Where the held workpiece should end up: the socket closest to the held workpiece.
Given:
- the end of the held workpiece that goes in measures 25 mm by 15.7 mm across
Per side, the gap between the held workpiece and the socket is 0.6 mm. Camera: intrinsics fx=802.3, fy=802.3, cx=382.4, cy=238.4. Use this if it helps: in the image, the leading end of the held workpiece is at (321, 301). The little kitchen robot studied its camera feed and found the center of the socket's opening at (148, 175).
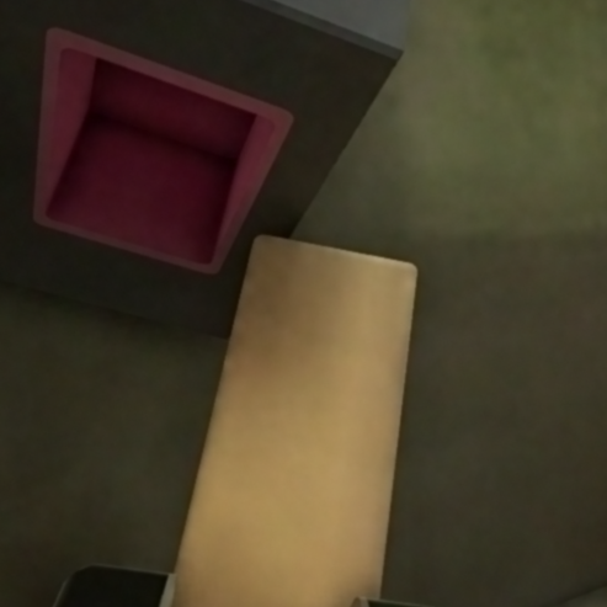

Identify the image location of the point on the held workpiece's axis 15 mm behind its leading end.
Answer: (299, 442)
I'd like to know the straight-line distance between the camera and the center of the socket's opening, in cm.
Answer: 7.5 cm
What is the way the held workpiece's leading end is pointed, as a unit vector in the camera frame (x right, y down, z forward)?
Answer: [0.10, -0.86, 0.51]
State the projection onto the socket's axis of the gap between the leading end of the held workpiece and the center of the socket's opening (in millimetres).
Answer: 2.4
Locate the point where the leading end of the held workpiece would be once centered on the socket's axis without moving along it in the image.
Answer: (141, 196)
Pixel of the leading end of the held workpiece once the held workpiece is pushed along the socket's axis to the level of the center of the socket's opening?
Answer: (324, 282)
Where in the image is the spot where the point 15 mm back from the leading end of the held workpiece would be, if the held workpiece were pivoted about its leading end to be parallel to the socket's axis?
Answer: (298, 440)
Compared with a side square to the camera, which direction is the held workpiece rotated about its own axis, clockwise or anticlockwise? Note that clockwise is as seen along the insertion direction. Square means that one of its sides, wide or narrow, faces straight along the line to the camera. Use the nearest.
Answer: Clockwise
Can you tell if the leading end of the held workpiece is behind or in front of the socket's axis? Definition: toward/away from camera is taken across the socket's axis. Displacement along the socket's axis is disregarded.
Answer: Behind
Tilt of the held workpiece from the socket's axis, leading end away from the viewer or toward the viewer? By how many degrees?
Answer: 2° toward
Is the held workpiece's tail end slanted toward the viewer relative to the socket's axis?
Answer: No
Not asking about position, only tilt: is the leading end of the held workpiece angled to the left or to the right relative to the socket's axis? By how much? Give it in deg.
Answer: 1° left
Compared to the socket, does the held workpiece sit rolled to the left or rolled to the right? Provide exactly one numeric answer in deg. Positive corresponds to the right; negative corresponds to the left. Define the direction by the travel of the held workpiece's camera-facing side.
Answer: -11
